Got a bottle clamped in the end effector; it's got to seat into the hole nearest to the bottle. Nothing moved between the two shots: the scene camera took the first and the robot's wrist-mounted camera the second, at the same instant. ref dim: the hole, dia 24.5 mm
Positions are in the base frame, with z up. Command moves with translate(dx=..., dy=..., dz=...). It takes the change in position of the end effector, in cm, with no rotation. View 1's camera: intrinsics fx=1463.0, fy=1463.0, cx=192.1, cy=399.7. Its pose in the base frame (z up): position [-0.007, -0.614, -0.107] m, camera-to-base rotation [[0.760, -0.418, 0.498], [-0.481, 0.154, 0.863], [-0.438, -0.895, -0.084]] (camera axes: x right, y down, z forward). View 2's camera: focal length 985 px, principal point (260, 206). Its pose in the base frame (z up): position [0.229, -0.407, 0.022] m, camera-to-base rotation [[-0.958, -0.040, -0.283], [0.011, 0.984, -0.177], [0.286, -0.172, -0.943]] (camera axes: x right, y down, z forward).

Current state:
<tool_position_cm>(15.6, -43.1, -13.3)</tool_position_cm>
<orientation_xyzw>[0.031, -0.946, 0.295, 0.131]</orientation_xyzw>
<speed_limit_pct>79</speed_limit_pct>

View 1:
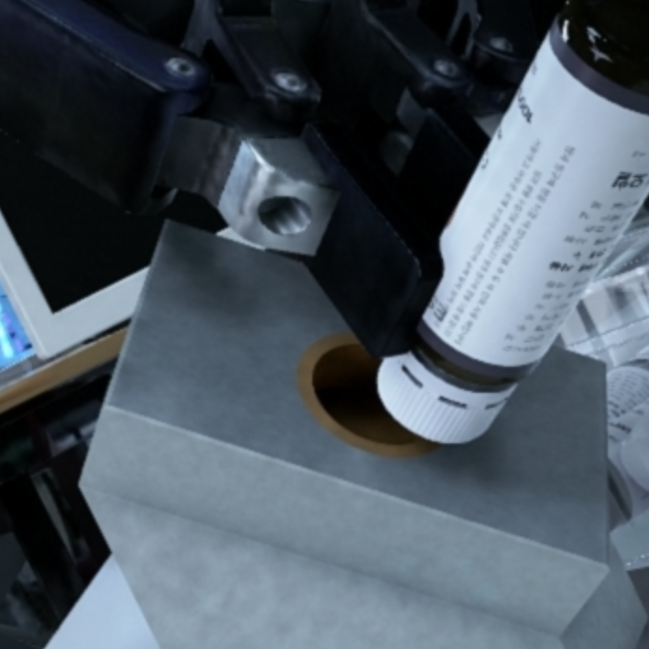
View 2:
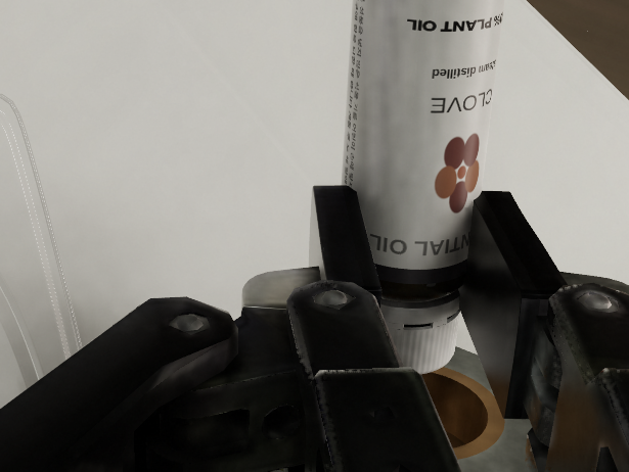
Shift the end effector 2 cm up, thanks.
translate(dx=0.0, dy=0.0, dz=2.0)

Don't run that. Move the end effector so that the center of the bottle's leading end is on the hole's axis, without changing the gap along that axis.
translate(dx=-0.1, dy=0.5, dz=0.8)
